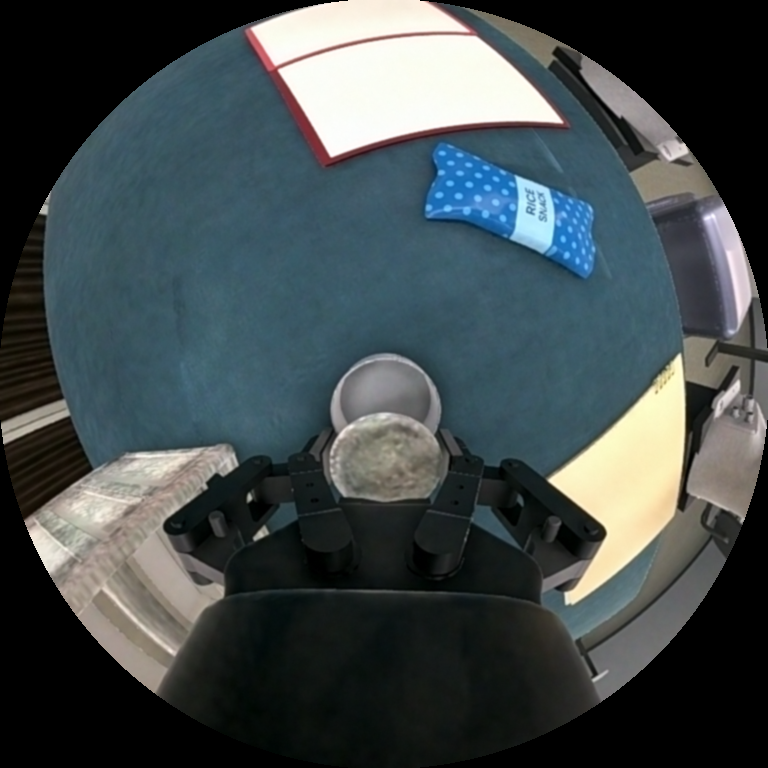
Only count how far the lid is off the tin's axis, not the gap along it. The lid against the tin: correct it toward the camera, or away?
toward the camera
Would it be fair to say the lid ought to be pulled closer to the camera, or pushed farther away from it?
pulled
